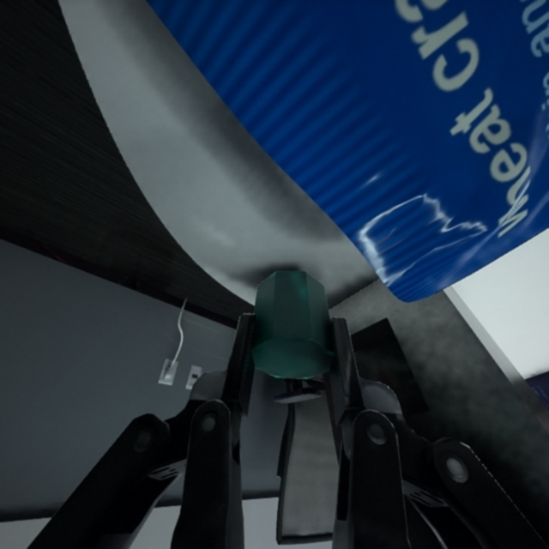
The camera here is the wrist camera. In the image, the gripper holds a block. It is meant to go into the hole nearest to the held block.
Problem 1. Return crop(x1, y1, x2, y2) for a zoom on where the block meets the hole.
crop(230, 240, 490, 500)
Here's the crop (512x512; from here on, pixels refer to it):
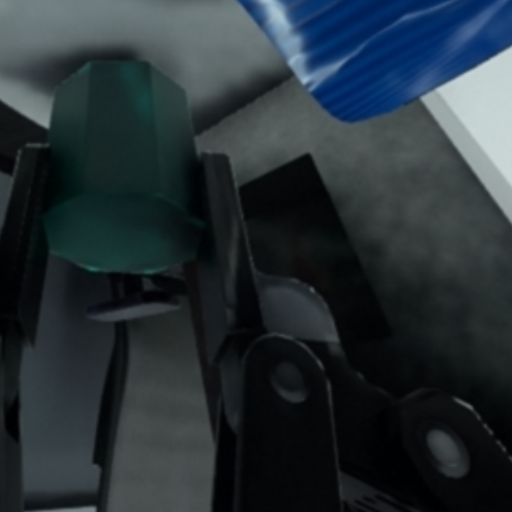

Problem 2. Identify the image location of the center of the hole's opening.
x=272, y=256

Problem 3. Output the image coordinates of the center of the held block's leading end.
x=167, y=193

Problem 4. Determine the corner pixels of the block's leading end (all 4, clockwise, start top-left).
x=139, y=148, x=184, y=122, x=205, y=255, x=146, y=277

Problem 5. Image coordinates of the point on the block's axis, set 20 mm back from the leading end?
x=115, y=163

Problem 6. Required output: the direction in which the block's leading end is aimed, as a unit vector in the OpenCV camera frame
[0.74, 0.52, 0.43]

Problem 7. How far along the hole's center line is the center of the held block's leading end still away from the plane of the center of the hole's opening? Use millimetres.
24.2 mm

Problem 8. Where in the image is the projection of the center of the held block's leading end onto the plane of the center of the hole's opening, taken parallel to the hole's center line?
x=223, y=214

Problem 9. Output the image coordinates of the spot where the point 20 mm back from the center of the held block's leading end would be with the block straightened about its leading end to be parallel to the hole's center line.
x=112, y=172

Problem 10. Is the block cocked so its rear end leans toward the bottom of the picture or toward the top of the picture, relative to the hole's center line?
up

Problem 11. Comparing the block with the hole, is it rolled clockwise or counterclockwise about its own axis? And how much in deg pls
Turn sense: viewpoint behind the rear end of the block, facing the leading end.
0°

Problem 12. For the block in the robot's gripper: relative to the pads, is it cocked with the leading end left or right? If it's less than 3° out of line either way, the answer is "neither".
right

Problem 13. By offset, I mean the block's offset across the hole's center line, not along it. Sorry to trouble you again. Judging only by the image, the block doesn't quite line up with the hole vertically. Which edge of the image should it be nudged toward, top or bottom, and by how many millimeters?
Bottom, 6.2 mm

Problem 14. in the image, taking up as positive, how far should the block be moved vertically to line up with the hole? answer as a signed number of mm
-6.2 mm

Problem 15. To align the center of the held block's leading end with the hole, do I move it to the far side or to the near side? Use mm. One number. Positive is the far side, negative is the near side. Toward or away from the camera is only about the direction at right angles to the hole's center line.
-18.5
